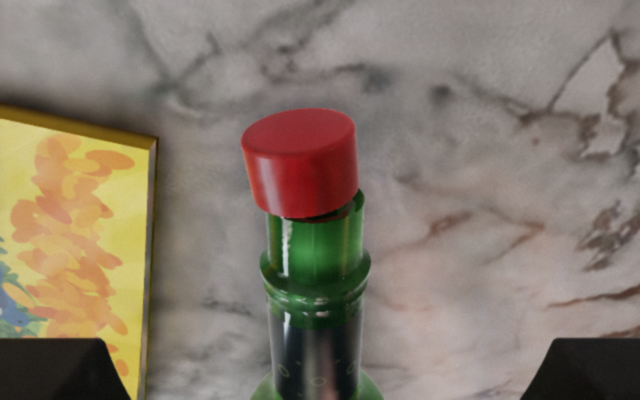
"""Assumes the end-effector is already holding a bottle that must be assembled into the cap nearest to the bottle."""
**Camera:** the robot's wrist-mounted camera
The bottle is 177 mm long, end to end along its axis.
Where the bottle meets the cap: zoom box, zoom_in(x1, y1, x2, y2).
zoom_in(120, 10, 510, 400)
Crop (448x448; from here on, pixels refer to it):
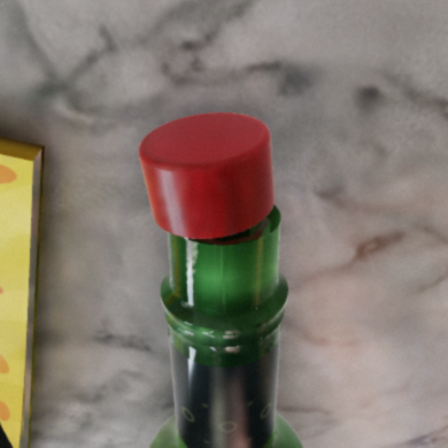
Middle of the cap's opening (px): x=213, y=202
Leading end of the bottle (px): x=223, y=215
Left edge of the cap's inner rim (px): x=154, y=211
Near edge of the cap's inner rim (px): x=218, y=236
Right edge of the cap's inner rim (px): x=272, y=194
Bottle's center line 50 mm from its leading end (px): x=225, y=393
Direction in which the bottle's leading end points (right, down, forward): [0.00, -0.88, -0.48]
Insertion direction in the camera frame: [-0.11, -0.83, -0.55]
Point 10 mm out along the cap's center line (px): x=219, y=244
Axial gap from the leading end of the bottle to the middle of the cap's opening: 3 mm
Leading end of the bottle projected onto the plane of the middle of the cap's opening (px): x=221, y=201
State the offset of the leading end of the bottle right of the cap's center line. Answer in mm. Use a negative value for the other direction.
2
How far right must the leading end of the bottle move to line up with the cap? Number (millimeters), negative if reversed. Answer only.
-2
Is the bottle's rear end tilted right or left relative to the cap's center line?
Left
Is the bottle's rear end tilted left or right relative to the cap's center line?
Left
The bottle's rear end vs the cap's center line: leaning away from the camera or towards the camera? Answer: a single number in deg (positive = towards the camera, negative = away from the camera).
4
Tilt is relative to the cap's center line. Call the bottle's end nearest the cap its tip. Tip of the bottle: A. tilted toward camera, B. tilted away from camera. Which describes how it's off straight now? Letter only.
B
